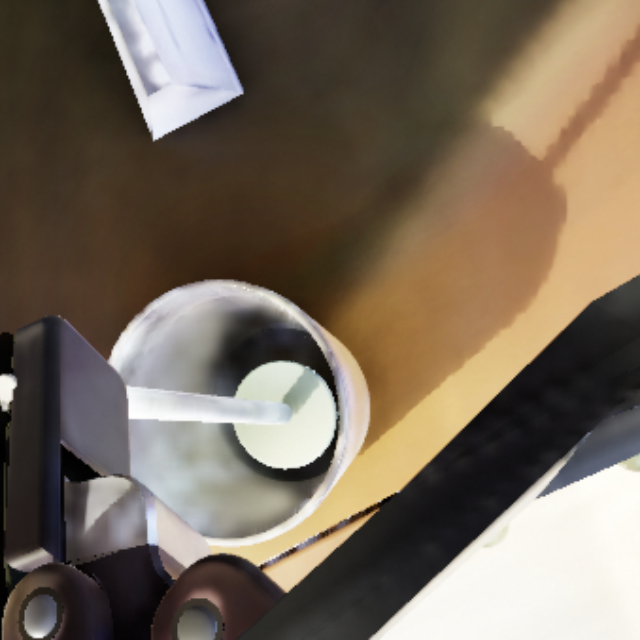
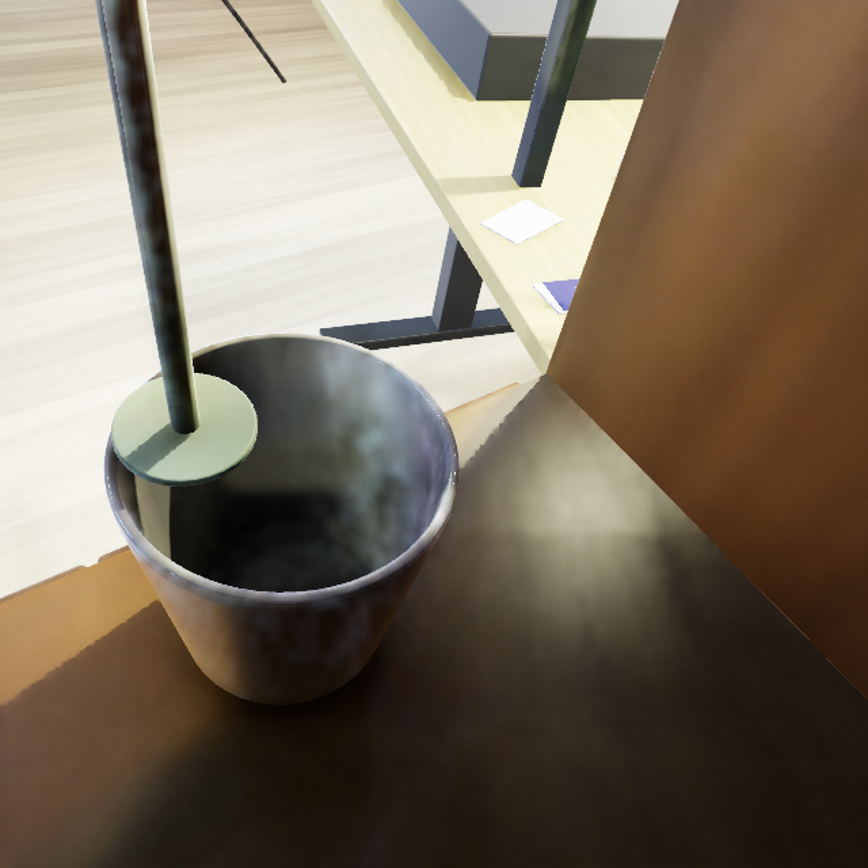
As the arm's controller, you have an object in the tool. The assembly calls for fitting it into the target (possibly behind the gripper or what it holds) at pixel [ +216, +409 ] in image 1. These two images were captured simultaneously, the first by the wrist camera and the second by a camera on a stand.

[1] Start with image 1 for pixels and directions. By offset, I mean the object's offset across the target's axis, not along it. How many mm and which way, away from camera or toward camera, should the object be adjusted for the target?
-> 18.8 mm away from the camera.
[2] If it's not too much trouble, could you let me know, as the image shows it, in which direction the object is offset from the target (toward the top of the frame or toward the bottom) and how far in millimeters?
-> Toward the bottom of the frame, 2.8 mm
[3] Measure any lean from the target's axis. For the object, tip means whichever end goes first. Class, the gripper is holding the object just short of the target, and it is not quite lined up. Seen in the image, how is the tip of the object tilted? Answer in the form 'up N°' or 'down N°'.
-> down 3°
